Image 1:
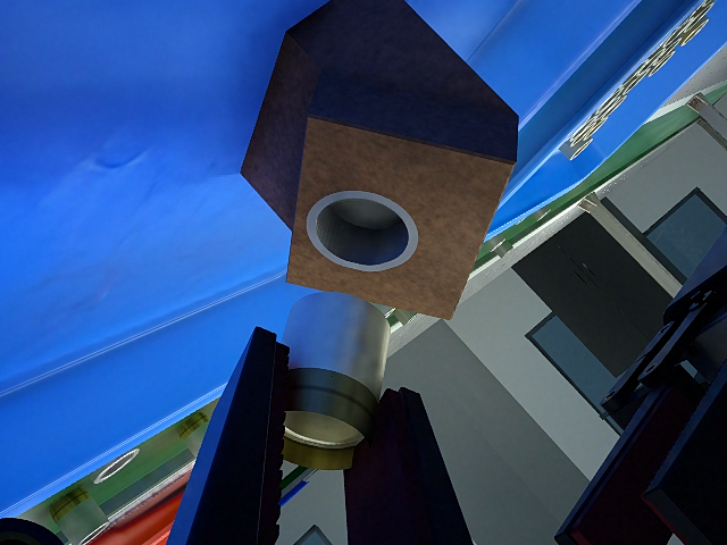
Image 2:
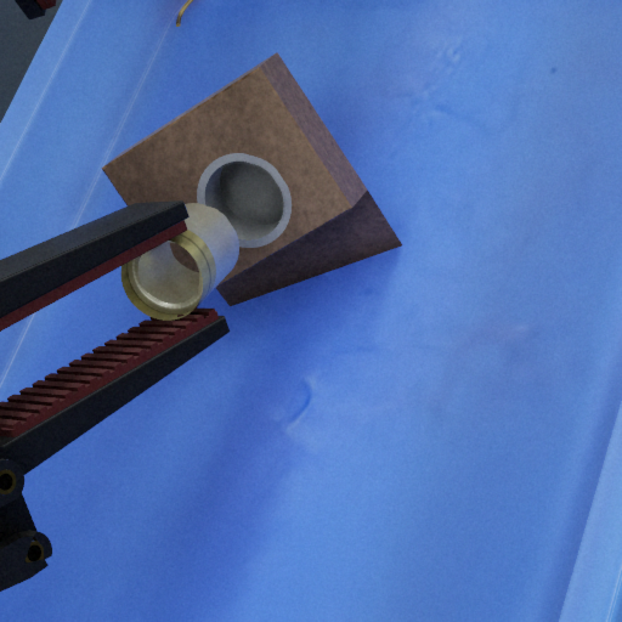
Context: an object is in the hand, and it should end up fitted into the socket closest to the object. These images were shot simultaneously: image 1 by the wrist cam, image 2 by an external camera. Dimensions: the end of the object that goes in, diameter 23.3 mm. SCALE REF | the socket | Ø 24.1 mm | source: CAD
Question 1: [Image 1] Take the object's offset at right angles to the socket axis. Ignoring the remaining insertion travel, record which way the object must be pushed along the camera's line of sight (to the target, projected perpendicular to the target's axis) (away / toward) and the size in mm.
Away, 3 mm
